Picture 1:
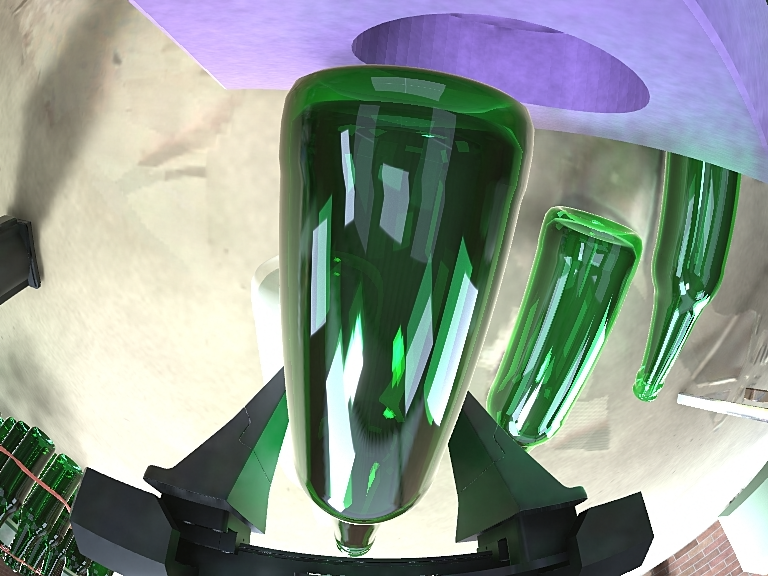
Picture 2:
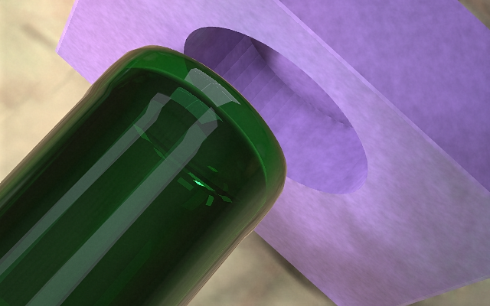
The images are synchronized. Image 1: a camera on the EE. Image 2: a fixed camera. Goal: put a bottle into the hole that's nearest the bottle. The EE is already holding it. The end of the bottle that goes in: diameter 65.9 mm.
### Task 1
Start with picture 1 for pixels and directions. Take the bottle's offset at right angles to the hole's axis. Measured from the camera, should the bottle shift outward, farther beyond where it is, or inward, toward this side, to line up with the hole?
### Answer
Inward
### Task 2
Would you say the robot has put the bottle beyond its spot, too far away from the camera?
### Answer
Yes
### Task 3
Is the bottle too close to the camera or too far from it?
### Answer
Too far
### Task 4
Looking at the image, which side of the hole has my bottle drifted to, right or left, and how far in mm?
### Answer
Left, 21.0 mm
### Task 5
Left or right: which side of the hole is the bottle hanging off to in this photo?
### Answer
left
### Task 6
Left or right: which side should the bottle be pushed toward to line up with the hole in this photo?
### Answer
right
